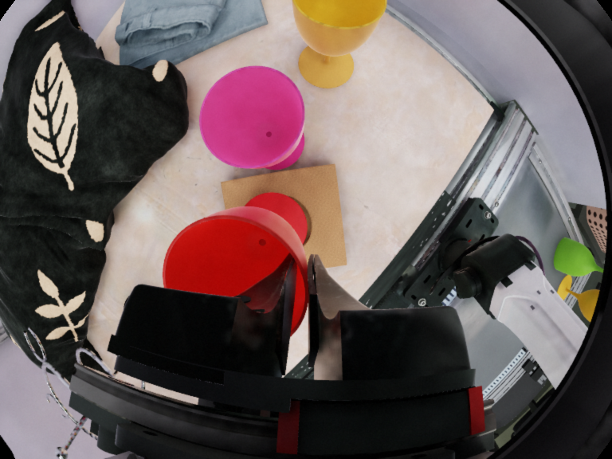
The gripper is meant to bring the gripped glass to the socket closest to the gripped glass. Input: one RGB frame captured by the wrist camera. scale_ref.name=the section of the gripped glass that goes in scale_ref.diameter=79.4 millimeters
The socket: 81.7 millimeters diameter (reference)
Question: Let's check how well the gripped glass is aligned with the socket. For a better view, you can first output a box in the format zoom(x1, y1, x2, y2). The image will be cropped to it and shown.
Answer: zoom(170, 140, 360, 330)
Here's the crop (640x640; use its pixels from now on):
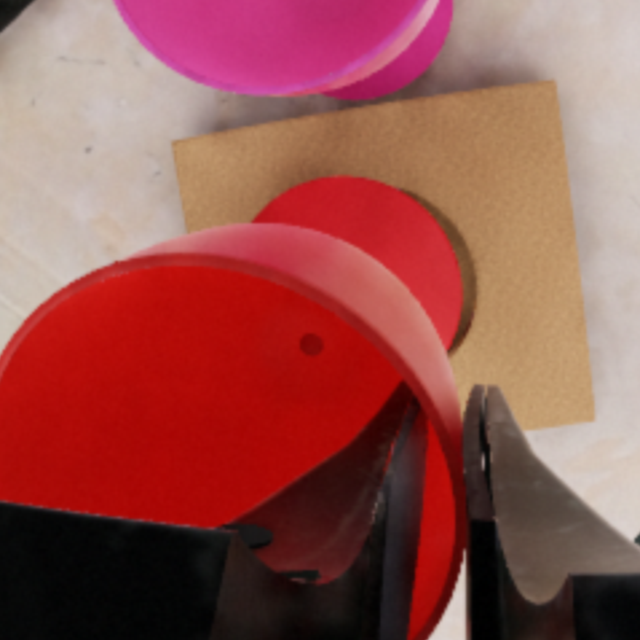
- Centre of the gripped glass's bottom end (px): (344, 293)
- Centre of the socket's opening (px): (371, 290)
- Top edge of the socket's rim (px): (369, 183)
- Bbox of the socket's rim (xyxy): [267, 184, 476, 391]
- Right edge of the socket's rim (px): (477, 290)
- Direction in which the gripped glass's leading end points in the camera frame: [0.01, -0.22, 0.98]
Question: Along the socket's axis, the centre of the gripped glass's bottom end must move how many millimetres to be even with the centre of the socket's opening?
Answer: Unclear when looking along the axis: about 18 to 52 mm. A look from the side would help.
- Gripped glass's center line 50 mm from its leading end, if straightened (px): (321, 330)
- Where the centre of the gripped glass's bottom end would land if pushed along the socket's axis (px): (358, 271)
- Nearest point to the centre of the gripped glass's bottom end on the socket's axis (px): (359, 314)
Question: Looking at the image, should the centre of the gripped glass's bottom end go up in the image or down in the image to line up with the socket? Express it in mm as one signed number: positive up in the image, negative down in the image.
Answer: -7.3
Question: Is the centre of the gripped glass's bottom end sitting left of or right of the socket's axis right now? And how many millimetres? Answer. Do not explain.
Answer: Left, 4.8 mm
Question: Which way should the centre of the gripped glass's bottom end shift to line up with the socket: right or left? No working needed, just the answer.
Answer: Right
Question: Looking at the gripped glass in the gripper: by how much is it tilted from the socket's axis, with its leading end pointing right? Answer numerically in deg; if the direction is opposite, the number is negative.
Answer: +1
